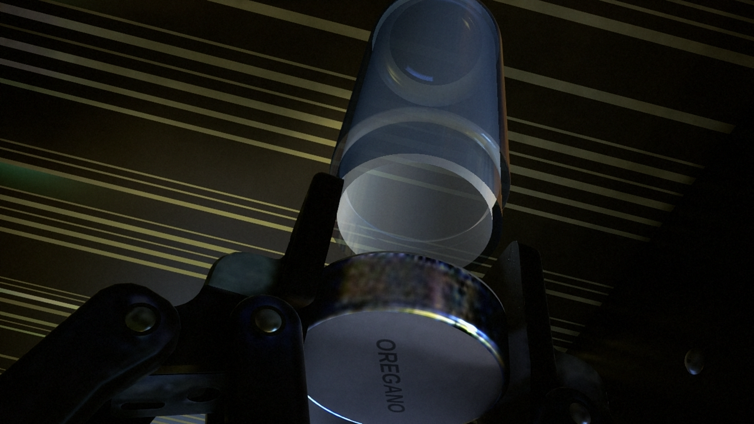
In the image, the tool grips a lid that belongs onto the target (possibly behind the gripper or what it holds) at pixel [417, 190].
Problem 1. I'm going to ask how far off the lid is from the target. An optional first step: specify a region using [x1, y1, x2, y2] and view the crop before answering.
[180, 44, 560, 424]
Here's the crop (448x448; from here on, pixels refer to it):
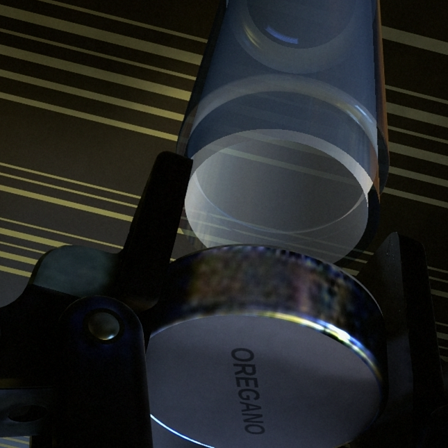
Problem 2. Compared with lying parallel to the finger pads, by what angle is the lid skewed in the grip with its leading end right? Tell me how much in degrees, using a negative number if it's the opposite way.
1
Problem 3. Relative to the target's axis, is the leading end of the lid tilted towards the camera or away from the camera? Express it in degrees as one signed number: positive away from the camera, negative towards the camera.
-1
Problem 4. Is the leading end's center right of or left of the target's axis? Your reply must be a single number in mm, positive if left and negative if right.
0
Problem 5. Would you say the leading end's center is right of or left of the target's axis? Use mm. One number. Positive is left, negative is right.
0
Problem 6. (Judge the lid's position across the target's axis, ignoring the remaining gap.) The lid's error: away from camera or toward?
Away from the camera.
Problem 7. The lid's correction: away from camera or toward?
Toward the camera.
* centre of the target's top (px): [279, 172]
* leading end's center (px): [260, 327]
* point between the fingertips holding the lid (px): [277, 220]
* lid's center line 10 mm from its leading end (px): [254, 375]
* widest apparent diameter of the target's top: 209 px
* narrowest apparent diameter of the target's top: 161 px
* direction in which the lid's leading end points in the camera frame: [0.12, -0.67, 0.73]
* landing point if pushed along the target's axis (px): [274, 214]
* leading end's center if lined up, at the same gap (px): [266, 286]
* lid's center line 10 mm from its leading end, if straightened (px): [254, 374]
